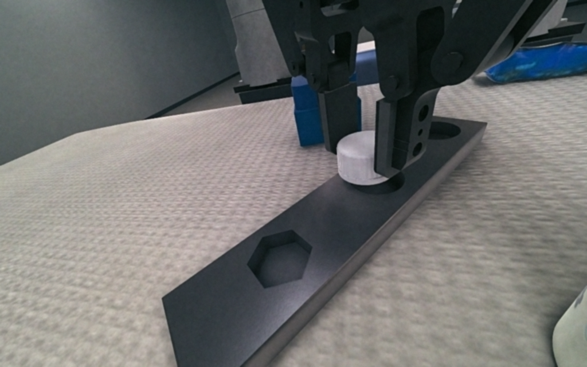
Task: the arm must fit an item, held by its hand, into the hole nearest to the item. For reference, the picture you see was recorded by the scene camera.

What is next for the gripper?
Move the item 6 mm to the right and 4 mm further from the camera. Then push it straight in.
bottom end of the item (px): x=365, y=169
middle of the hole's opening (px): x=375, y=177
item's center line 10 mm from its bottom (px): x=365, y=154
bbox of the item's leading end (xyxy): [338, 155, 395, 185]
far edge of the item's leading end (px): x=366, y=155
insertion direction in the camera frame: [0.20, 0.79, 0.58]
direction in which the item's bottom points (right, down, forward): [0.21, 0.79, 0.57]
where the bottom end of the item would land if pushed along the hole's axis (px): x=365, y=181
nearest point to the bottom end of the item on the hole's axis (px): x=376, y=165
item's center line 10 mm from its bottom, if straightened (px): x=365, y=154
